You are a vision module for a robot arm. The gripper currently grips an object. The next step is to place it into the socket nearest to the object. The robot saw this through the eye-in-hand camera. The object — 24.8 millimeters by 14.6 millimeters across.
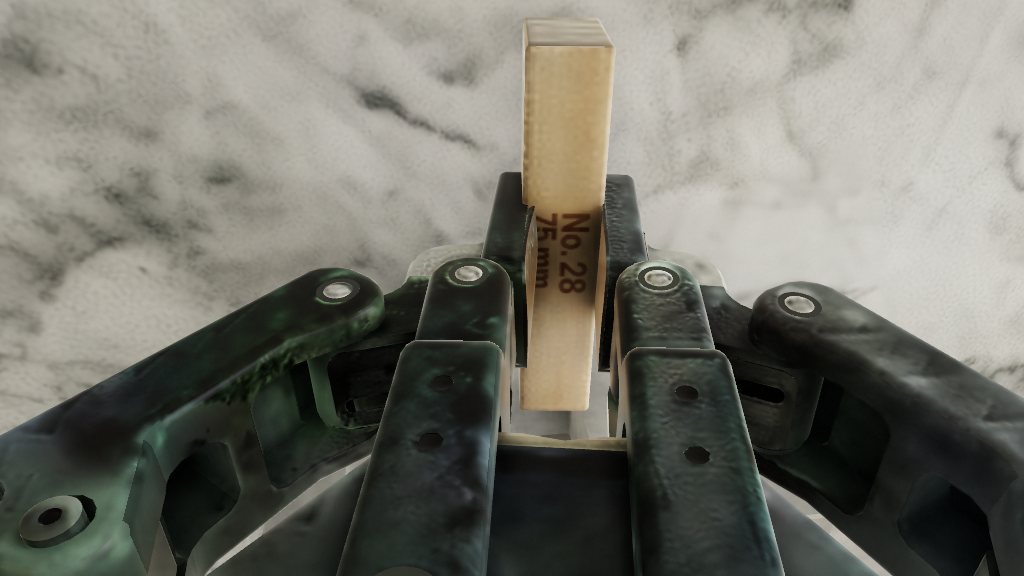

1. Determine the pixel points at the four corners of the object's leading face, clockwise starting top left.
(517, 344), (578, 345), (588, 412), (519, 412)
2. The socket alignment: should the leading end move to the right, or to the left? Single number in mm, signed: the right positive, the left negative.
0.5
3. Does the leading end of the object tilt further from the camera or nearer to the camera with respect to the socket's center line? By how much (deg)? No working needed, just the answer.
Nearer, 1°
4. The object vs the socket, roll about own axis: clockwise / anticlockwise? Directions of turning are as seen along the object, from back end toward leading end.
Clockwise
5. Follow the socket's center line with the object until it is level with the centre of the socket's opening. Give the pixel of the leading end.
(549, 402)
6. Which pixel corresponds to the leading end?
(550, 376)
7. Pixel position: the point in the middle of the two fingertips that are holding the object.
(561, 215)
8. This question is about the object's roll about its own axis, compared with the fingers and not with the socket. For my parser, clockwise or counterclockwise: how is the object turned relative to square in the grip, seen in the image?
counterclockwise
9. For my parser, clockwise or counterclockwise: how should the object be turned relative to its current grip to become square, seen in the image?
clockwise
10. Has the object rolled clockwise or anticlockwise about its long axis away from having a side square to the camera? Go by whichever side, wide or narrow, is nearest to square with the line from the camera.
Anticlockwise
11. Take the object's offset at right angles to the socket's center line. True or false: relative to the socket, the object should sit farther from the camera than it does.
False
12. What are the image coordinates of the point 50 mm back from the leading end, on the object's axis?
(560, 165)
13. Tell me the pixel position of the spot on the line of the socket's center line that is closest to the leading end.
(551, 400)
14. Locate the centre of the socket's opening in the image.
(550, 426)
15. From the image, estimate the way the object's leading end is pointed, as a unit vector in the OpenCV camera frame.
[-0.01, 0.86, 0.50]
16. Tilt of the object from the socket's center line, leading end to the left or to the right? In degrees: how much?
Right, 1°
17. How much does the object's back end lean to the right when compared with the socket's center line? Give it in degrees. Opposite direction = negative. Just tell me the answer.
-1
